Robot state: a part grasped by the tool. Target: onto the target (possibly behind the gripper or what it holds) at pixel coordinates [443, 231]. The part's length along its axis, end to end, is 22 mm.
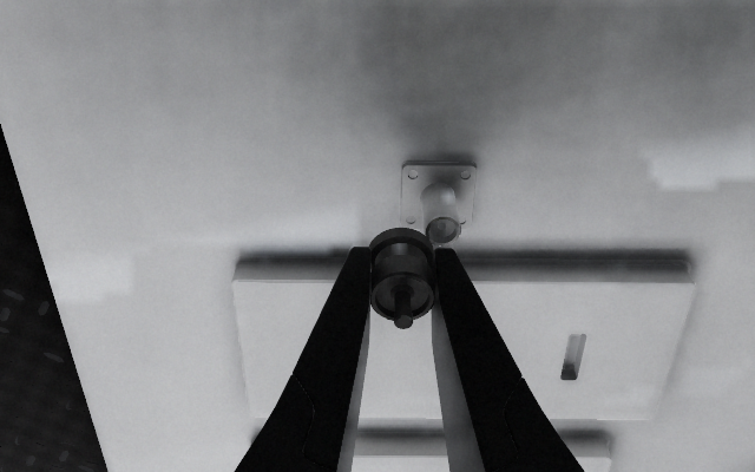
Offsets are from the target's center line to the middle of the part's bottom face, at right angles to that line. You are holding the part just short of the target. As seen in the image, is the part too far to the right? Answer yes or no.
No
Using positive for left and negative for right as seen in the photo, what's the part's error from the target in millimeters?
+9.8 mm
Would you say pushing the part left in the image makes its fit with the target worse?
Yes
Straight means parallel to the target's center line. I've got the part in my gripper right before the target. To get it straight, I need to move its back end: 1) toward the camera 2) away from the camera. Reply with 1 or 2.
1
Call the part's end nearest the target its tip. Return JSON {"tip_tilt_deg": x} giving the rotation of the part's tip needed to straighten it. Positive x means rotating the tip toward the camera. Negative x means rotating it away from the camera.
{"tip_tilt_deg": -4.0}
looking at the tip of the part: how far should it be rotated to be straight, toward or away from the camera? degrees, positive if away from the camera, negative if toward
+4.0°
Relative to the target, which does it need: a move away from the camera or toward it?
toward
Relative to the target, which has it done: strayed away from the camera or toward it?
away
